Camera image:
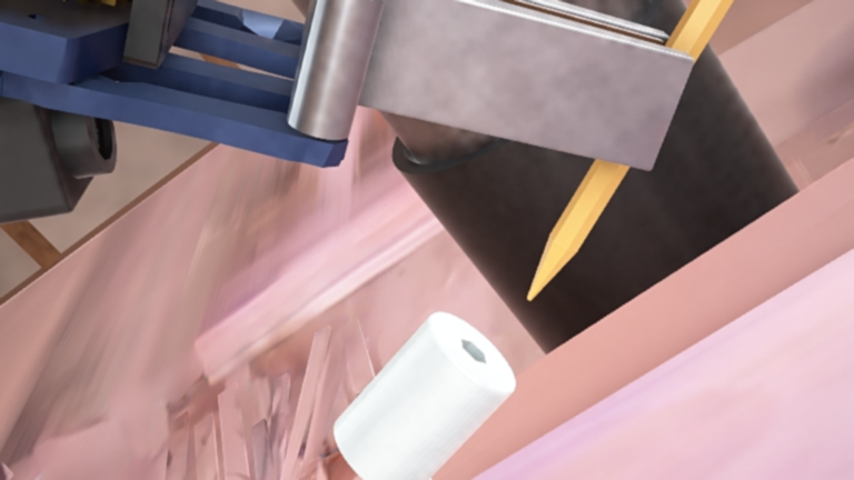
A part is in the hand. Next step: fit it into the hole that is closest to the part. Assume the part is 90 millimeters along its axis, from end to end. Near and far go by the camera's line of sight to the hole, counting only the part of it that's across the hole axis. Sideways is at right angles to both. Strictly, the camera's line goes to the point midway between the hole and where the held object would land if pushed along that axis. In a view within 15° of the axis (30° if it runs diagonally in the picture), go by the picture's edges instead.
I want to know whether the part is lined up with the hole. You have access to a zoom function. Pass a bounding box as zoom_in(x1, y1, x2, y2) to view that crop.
zoom_in(390, 140, 670, 420)
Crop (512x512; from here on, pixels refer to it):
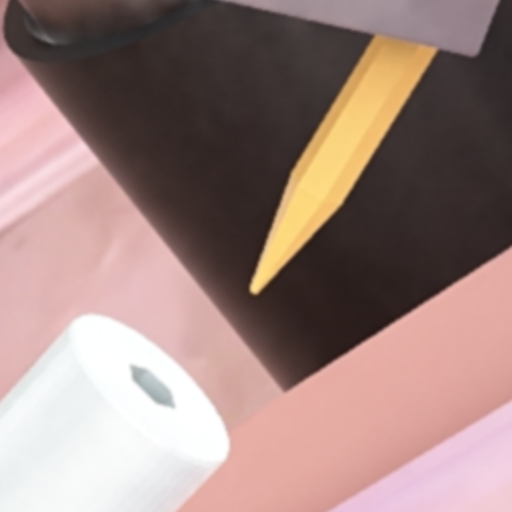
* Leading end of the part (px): [253, 291]
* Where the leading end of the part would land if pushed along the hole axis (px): [153, 398]
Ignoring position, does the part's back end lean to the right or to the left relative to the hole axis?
Left
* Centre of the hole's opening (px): [152, 386]
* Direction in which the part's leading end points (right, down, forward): [-0.46, 0.82, 0.35]
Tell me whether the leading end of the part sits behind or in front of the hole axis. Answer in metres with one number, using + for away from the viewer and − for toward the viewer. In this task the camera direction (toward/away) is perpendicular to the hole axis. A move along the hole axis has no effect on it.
-0.0026
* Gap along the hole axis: 0.0173 m
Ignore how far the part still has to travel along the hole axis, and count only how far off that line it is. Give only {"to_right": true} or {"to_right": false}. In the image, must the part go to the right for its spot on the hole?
{"to_right": false}
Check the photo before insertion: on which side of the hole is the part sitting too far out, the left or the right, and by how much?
The right, 1.0 mm
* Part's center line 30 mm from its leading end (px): [392, 65]
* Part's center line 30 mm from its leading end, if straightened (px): [437, 93]
